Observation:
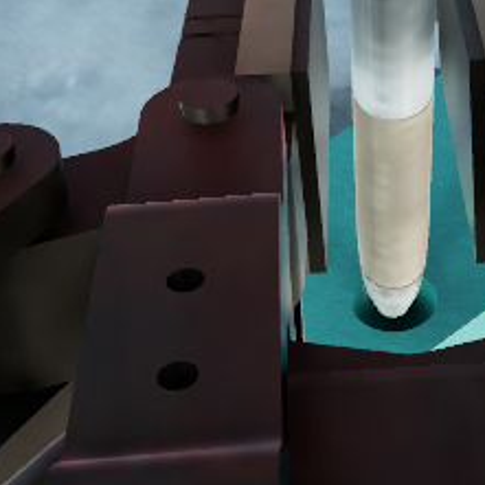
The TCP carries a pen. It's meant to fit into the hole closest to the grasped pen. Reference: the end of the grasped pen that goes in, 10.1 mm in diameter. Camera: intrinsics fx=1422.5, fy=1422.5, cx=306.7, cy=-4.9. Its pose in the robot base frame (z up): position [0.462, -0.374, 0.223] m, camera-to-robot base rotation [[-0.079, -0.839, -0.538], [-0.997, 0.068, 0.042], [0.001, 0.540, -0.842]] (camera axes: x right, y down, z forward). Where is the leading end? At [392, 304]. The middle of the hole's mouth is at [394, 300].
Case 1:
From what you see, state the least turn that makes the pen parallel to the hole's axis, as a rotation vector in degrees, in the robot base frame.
[0, 17, 2]
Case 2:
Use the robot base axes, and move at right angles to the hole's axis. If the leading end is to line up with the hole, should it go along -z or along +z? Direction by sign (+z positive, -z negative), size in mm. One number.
-2.8
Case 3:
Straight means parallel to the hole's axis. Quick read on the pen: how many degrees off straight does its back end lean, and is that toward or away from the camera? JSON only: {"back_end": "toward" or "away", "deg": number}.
{"back_end": "toward", "deg": 16}
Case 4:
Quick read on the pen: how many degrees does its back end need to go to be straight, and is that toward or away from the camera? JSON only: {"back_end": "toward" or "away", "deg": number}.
{"back_end": "away", "deg": 16}
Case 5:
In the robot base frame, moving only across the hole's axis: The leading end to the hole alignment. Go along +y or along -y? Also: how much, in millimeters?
-y, 0.3 mm
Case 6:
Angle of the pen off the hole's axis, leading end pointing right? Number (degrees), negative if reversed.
-2
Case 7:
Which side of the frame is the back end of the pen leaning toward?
Right
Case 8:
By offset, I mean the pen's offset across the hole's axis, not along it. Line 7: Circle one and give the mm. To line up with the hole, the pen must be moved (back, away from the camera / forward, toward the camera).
Back, away from the camera, 2.8 mm
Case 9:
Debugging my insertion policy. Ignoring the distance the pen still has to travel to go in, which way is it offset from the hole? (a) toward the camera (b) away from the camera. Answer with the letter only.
a
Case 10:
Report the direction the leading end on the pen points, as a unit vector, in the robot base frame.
[-0.96, 0.03, -0.28]
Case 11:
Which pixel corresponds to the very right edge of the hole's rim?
[437, 297]
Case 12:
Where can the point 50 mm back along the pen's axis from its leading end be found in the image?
[392, 111]
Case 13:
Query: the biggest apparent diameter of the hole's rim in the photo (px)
87 px
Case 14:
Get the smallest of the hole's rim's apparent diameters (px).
62 px
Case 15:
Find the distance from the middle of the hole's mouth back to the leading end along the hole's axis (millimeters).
1.8 mm
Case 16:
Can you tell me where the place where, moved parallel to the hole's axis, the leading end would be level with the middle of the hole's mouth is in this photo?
[393, 313]
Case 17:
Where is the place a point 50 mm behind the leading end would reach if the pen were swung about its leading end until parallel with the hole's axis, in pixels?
[375, 35]
